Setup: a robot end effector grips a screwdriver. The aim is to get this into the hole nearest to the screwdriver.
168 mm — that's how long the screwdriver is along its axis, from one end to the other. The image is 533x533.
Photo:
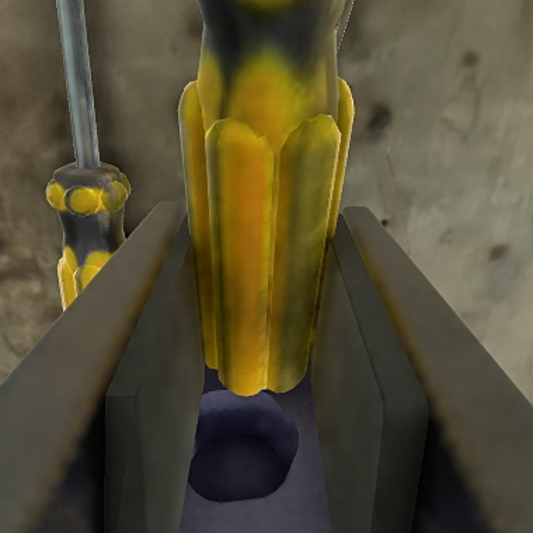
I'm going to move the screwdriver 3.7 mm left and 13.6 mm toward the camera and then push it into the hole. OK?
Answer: Yes. It's already straight, so go ahead.

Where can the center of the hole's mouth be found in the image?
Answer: (235, 441)

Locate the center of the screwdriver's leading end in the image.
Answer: (258, 358)

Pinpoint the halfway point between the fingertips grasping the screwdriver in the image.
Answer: (261, 300)

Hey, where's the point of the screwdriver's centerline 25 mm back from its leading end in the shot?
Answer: (261, 251)

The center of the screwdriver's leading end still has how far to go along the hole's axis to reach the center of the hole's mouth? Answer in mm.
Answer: 2.8 mm

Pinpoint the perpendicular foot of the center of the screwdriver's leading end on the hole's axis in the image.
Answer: (235, 432)

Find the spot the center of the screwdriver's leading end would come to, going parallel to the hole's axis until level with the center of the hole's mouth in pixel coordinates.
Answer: (258, 367)
